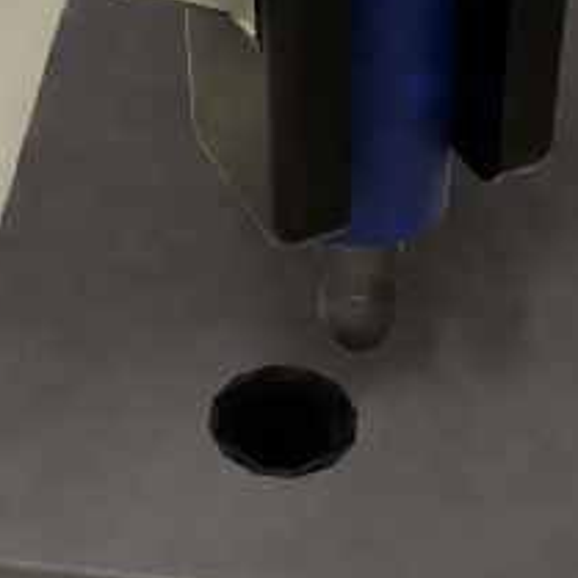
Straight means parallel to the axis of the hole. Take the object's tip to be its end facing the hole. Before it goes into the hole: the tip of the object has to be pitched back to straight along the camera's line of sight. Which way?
Away from the lens
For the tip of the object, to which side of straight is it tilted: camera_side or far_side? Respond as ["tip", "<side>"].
["tip", "camera_side"]
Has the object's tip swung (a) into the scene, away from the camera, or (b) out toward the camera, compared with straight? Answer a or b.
b
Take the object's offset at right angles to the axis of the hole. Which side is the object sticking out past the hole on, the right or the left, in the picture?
right
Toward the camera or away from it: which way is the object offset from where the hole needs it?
Away
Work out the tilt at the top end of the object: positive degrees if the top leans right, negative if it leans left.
-3°
